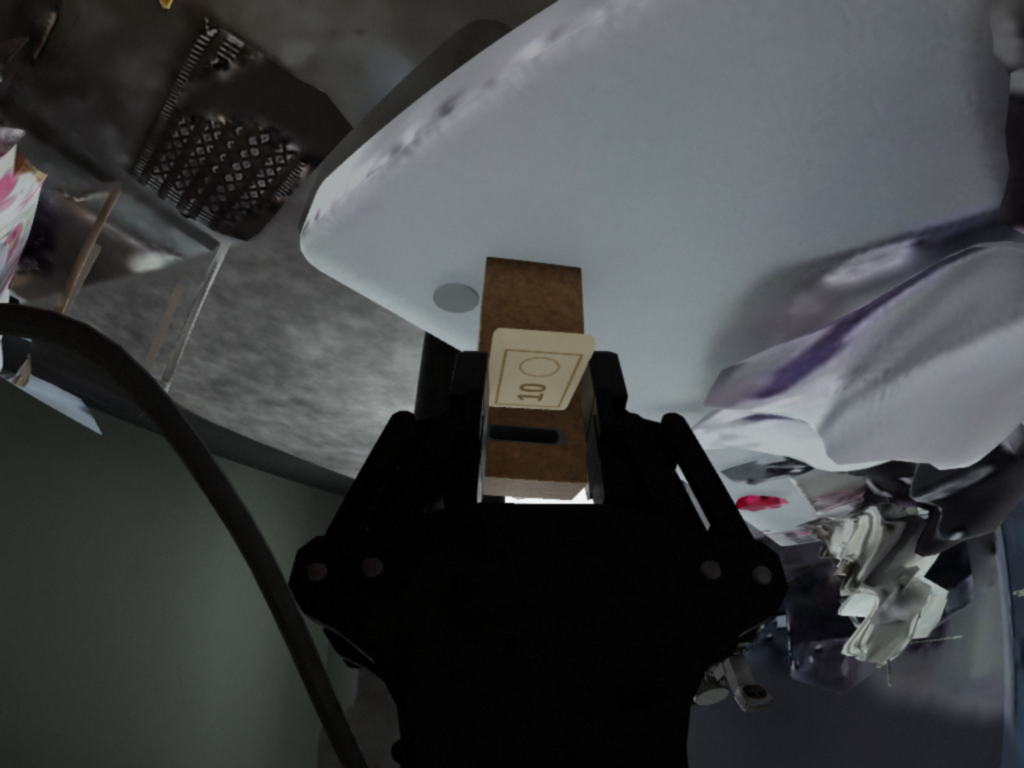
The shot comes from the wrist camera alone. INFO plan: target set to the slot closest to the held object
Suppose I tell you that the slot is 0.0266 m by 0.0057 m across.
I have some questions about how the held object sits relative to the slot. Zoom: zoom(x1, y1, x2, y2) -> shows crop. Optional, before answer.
zoom(410, 320, 590, 500)
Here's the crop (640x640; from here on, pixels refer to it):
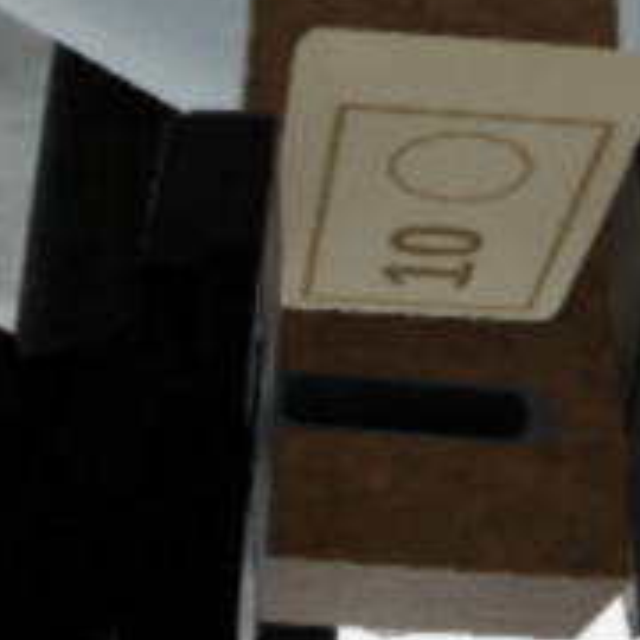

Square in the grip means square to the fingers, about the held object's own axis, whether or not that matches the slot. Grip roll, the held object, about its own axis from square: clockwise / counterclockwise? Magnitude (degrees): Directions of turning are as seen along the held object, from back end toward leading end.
0.5° counterclockwise

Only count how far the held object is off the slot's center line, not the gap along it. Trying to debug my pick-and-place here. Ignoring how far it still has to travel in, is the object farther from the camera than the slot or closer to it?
Closer

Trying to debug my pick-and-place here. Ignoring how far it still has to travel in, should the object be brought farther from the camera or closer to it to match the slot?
Farther

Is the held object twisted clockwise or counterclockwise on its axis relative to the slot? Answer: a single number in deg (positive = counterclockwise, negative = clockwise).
+1.6

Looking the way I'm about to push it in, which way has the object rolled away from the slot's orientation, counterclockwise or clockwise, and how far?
Counterclockwise, 1.6°.

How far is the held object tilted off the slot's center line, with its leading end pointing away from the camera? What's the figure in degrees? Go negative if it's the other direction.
-0.6

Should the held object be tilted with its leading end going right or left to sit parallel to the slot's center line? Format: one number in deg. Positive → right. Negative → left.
-1.1

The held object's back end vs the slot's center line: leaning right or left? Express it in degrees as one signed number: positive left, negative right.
+1.1
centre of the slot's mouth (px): (406,407)
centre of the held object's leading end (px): (410,295)
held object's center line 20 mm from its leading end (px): (445,184)
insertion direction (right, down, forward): [-0.13, 0.45, 0.89]
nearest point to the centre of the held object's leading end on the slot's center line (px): (468,255)
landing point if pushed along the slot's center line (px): (357,442)
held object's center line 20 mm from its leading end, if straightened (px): (449,188)
